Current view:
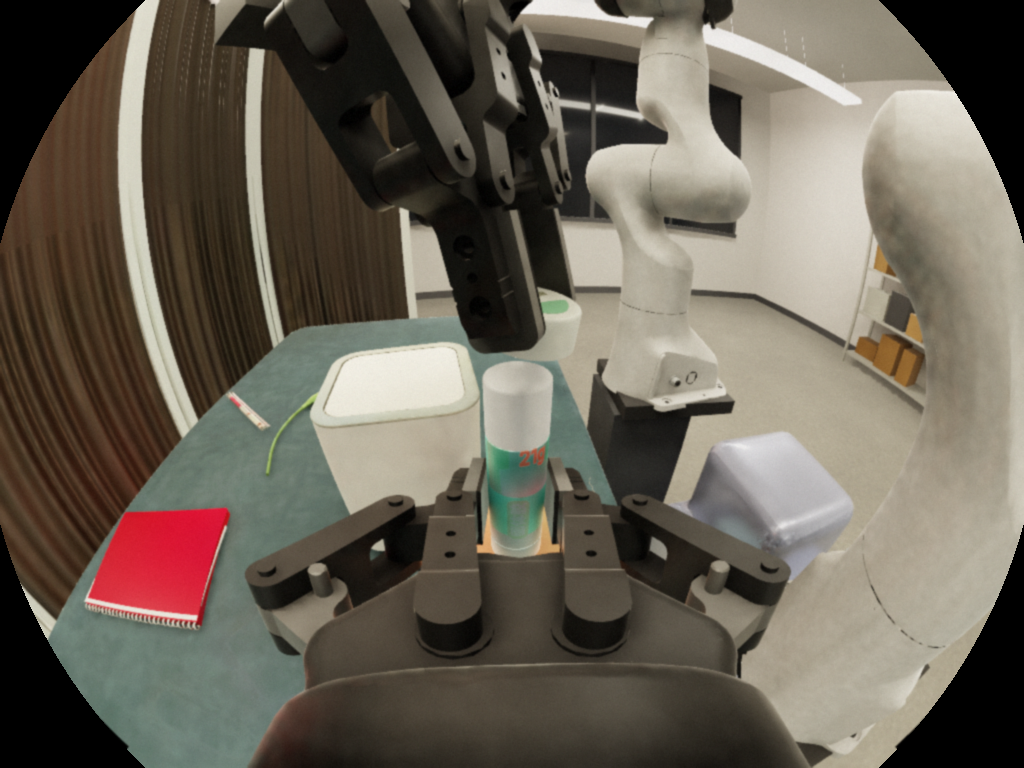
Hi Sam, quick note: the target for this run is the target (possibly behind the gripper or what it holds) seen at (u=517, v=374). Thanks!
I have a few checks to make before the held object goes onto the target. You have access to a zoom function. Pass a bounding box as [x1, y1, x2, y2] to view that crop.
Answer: [420, 250, 600, 430]
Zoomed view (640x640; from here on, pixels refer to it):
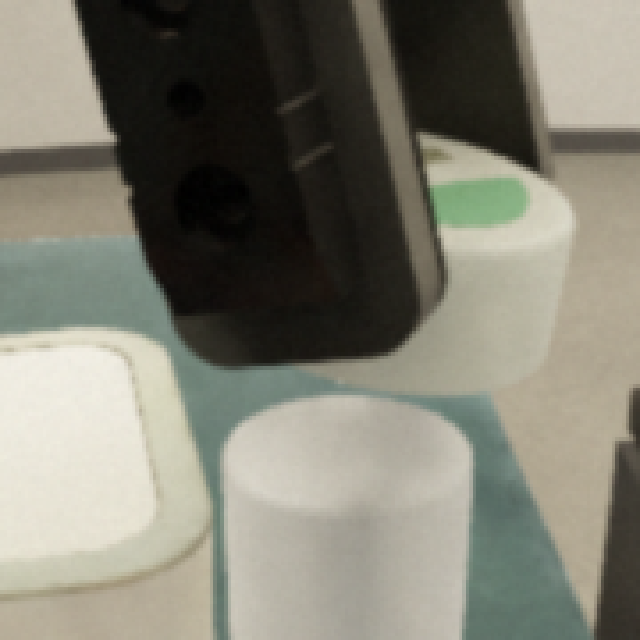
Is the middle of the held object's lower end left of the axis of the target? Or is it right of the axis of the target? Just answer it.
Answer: Right
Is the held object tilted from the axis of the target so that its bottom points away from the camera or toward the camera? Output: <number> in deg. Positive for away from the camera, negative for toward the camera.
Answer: 4
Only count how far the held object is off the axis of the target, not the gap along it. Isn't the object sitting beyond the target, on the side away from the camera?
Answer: Yes
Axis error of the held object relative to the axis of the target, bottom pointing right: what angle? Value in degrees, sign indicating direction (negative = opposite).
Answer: -9
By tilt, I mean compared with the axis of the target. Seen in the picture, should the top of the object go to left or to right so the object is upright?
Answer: left
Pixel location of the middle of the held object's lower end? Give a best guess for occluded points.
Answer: (383, 313)
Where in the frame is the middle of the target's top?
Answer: (347, 443)
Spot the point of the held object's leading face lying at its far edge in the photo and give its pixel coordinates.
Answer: (383, 250)
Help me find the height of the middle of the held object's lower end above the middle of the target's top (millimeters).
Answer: 12.5 mm
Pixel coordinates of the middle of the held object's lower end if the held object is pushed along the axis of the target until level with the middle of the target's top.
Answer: (381, 431)
